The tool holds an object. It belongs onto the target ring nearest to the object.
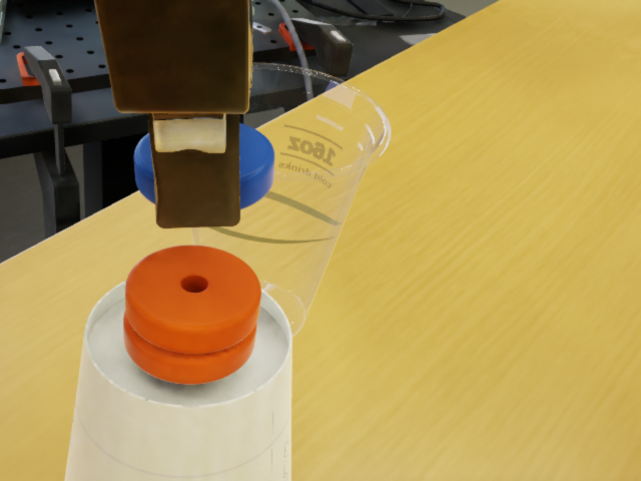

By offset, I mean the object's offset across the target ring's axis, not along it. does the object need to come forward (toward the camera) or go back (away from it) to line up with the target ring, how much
forward, 14 mm
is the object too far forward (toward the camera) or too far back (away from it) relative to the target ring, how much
too far back, 14 mm
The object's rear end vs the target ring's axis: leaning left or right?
left
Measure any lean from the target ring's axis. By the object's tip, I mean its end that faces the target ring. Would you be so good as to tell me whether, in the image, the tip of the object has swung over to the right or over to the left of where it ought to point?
It has swung 5° over to the right.
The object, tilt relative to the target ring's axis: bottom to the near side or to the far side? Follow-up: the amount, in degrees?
near side, 1 deg
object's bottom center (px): (205, 180)
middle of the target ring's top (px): (194, 283)
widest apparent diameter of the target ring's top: 135 px
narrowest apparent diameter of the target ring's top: 85 px
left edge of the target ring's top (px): (126, 279)
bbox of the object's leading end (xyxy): [135, 146, 273, 218]
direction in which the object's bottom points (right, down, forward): [-0.05, 0.82, 0.58]
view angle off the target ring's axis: 51 deg
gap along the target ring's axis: 25 mm
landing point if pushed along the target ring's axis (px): (200, 253)
